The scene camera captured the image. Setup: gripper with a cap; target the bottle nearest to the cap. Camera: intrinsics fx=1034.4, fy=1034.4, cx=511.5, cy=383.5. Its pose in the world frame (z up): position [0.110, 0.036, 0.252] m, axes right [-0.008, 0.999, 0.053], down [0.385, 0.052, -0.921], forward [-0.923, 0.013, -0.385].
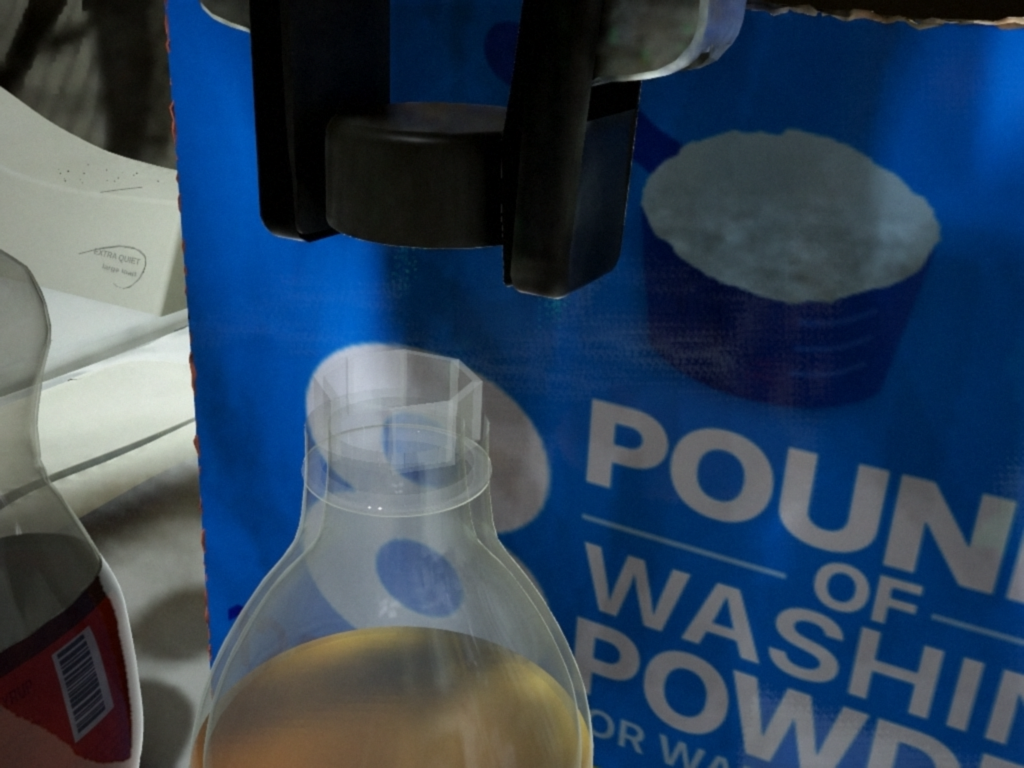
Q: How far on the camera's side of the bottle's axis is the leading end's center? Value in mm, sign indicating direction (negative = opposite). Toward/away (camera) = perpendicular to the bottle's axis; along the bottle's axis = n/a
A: 7
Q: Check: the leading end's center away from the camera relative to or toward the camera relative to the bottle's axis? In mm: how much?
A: Toward, 7 mm
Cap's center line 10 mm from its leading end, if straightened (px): x=443, y=143
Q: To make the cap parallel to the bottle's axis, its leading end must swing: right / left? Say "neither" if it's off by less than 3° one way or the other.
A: neither
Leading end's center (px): x=441, y=219
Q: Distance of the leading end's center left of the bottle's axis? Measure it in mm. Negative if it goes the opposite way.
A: -6
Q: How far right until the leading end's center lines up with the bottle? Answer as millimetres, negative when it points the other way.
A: -6
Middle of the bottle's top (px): x=398, y=377
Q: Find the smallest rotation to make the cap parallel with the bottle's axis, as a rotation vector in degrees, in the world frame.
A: [-1, 0, 0]
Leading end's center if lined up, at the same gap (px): x=400, y=205
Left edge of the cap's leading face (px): x=326, y=218
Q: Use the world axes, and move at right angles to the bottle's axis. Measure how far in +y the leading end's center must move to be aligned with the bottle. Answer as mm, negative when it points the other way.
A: -6
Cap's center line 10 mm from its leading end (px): x=441, y=142
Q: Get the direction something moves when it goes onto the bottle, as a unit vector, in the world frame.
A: [0.00, 0.00, -1.00]
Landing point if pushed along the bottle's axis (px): x=436, y=397
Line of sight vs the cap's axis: 76°
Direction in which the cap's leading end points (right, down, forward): [-0.03, 0.92, 0.38]
